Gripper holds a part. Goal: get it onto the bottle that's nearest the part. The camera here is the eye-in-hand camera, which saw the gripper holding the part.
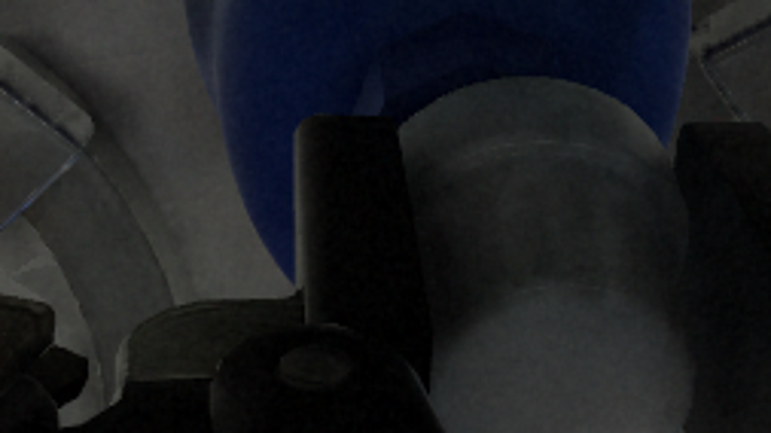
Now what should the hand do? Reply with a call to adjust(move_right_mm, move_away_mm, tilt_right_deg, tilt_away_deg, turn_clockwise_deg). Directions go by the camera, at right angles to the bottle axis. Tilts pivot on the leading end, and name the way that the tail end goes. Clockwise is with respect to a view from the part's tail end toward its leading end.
adjust(-2.7, -2.2, 0, -8, 0)
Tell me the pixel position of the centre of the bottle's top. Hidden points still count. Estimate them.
[475, 175]
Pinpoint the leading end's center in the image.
[517, 208]
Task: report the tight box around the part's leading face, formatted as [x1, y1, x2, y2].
[361, 73, 676, 335]
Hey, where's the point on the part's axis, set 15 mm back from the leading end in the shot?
[544, 322]
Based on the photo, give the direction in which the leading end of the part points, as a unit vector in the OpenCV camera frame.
[0.04, -0.45, 0.89]
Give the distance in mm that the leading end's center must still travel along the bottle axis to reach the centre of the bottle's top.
2.9 mm
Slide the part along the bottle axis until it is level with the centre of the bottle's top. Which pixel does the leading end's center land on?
[514, 193]
